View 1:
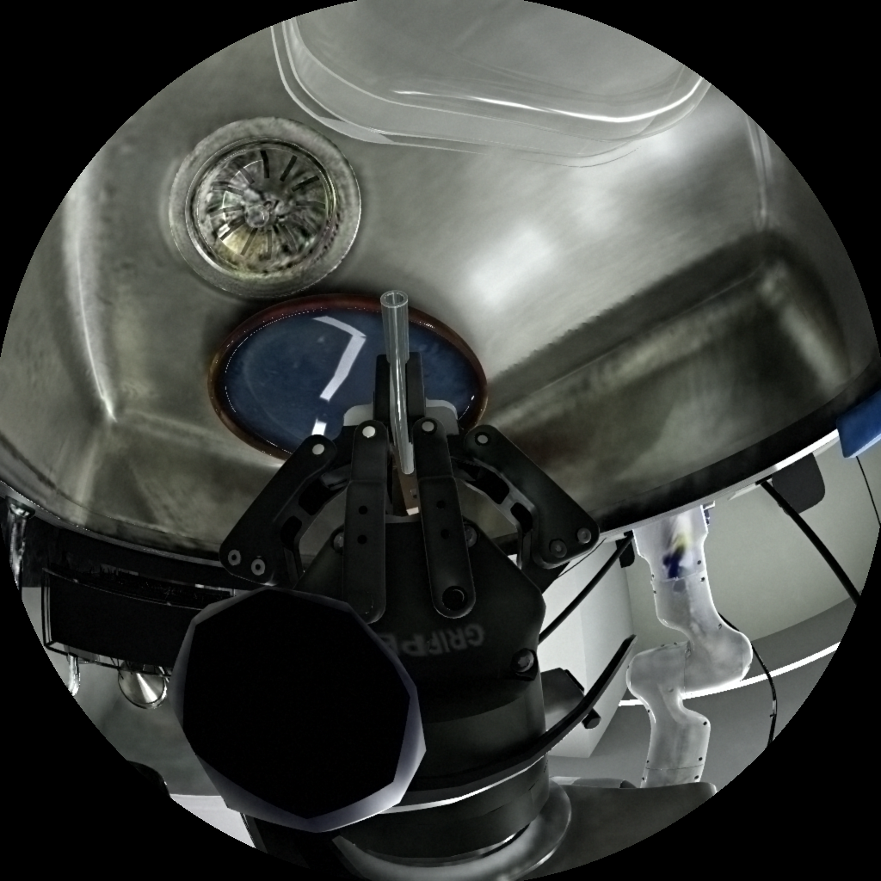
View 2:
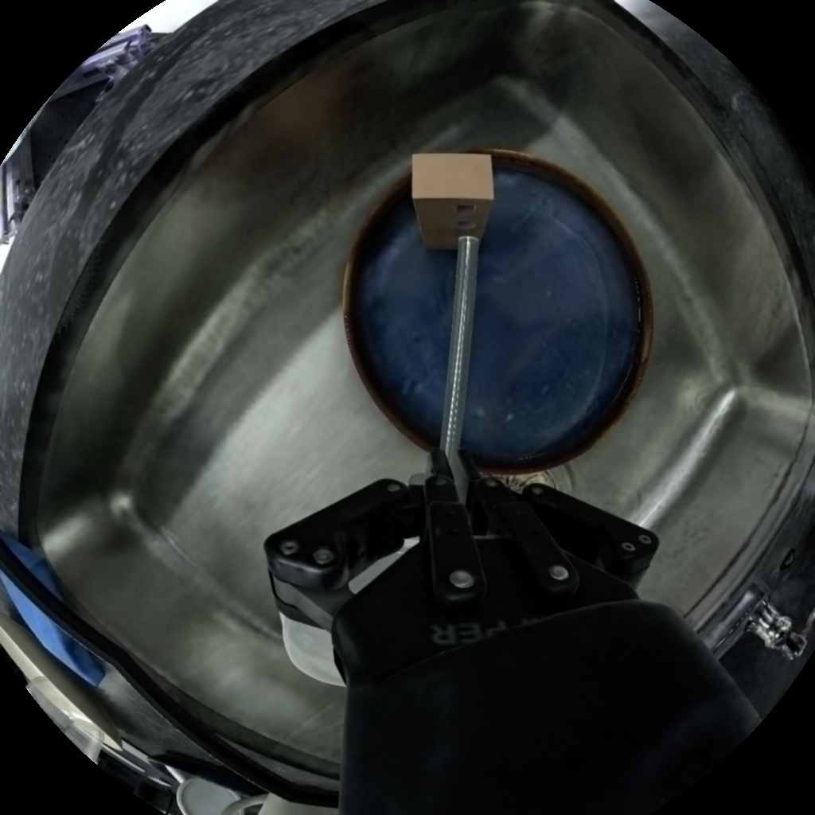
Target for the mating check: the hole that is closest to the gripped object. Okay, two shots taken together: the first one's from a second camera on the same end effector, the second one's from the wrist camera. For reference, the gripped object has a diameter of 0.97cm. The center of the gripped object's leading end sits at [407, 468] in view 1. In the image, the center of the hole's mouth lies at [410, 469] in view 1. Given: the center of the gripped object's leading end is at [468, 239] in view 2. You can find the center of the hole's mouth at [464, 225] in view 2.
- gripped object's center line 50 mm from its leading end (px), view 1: [404, 439]
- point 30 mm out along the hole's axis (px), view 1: [406, 454]
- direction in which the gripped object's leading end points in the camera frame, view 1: [-0.06, 0.45, 0.89]
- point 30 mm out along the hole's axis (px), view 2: [465, 281]
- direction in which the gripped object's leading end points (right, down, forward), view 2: [0.08, -0.98, -0.18]
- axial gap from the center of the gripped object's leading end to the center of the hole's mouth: 0.0086 m
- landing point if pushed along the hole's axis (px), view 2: [468, 223]
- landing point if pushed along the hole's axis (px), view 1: [408, 472]
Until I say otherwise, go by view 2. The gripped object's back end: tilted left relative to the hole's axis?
yes
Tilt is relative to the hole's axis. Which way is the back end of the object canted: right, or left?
It's canted left.
